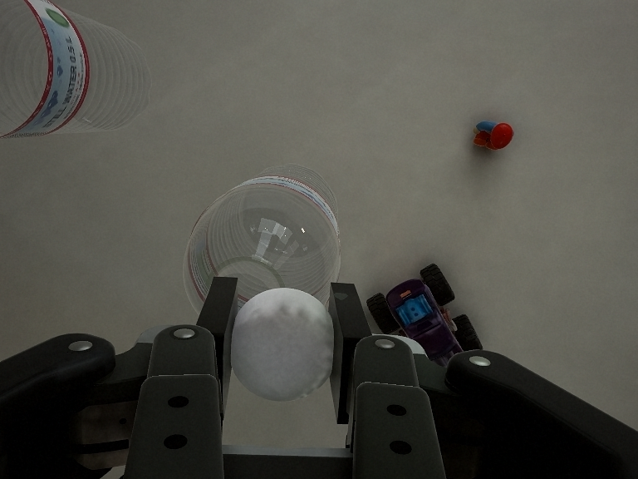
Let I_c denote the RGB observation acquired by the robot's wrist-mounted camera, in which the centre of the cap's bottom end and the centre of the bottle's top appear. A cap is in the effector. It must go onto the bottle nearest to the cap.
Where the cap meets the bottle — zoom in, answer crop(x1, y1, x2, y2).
crop(100, 159, 420, 479)
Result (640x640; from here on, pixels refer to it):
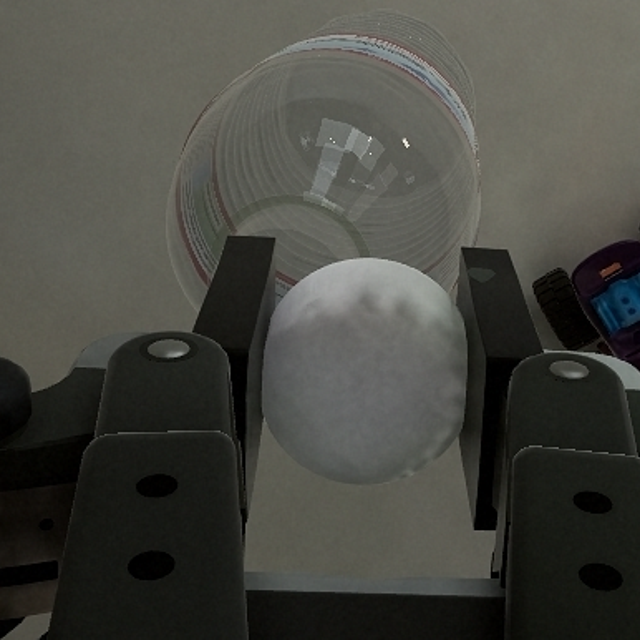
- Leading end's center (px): (366, 355)
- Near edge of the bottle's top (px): (301, 231)
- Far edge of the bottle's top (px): (259, 361)
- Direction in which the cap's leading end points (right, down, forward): [-0.06, -0.22, 0.97]
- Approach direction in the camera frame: [0.02, -0.22, 0.98]
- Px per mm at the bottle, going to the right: 6.4
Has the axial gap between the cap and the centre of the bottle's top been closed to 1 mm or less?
No
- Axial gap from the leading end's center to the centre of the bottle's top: 22 mm
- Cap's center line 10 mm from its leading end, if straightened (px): (360, 386)
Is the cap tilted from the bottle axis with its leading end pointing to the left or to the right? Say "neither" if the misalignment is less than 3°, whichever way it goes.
Left
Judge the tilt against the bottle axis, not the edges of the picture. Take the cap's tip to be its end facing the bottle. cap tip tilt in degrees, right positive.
-4
